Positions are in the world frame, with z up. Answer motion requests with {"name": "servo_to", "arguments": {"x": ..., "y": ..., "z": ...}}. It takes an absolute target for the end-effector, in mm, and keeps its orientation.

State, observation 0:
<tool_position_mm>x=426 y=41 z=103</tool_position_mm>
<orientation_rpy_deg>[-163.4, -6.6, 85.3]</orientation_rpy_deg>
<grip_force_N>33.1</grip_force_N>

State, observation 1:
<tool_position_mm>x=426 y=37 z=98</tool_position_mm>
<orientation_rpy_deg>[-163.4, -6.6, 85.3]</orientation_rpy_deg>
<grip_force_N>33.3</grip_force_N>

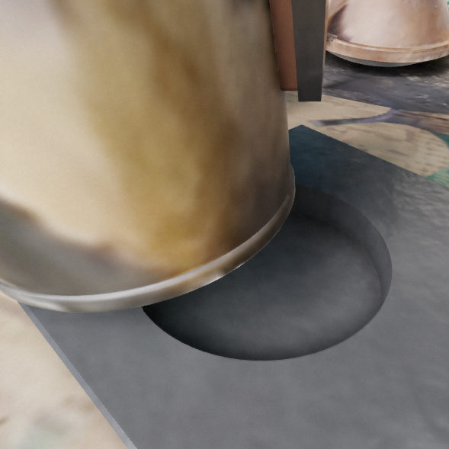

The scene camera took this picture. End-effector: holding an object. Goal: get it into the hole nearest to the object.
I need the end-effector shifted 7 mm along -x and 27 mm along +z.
{"name": "servo_to", "arguments": {"x": 419, "y": 37, "z": 125}}
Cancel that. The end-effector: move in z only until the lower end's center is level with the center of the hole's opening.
{"name": "servo_to", "arguments": {"x": 426, "y": 37, "z": 82}}
